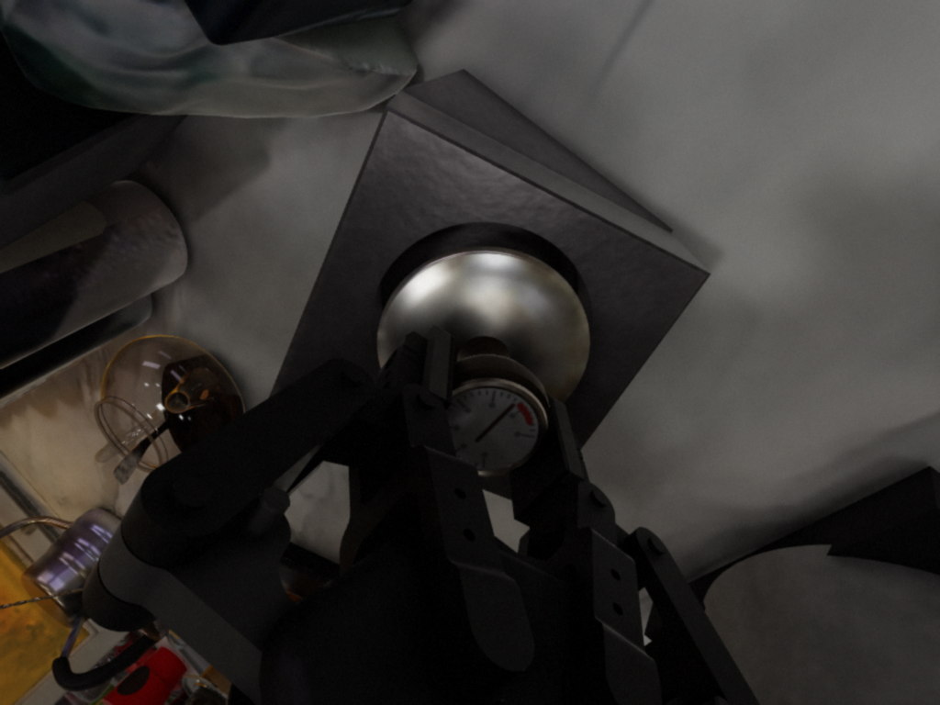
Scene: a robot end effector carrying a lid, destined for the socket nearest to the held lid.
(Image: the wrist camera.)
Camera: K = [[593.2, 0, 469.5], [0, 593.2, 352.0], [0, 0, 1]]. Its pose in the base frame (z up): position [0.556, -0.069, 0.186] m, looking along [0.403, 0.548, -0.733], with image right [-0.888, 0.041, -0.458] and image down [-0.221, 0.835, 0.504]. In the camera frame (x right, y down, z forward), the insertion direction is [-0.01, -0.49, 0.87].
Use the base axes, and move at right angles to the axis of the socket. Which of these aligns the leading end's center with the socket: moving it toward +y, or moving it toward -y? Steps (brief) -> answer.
Move to the right ≈ -0.2 mm, along [-0.88, -0.03, -0.47]
Move further from the camera ≈ -5.0 mm, along [-0.06, 1.00, 0.05]
y: -0.2 × -0.03 + -5.0 × 1.0 = -5.0 mm
=> -y

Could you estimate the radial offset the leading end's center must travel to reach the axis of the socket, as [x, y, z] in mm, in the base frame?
[0.4, -5.0, -0.2]

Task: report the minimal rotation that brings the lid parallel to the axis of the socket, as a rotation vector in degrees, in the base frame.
[0, 0, 0]

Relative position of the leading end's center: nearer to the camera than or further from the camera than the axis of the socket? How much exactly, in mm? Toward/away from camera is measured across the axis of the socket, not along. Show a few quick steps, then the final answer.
Leading end at [483, 346], socket at [481, 330]
Gap along the axis ≈ 2.8 mm
Pushed straight in, it lands at [482, 343]
Its miss has a component of 12.7 px further from the camera
Scale that way ≈ 2.55 px/mm
Offset = 12.7 / 2.55 = 5.0 mm
=> 5.0 mm further

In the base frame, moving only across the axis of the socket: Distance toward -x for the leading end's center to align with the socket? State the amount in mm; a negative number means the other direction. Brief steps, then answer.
Move to the right ≈ -0.2 mm, along [-0.88, -0.03, -0.47]
Move further from the camera ≈ -5.0 mm, along [-0.06, 1.00, 0.05]
x: -0.2 × -0.88 + -5.0 × -0.06 = 0.5 mm
=> -0.5

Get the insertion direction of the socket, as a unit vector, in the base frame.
[0.47, 0.07, -0.88]

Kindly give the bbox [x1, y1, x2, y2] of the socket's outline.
[370, 222, 592, 420]

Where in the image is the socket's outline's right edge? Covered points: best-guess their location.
[592, 323]

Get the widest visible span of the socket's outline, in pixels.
222

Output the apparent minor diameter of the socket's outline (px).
197

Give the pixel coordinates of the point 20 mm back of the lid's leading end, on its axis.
[484, 377]

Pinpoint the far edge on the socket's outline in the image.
[487, 420]

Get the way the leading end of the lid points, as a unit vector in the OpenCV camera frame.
[0.00, -0.49, 0.87]

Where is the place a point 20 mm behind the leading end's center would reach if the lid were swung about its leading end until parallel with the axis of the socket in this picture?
[485, 377]
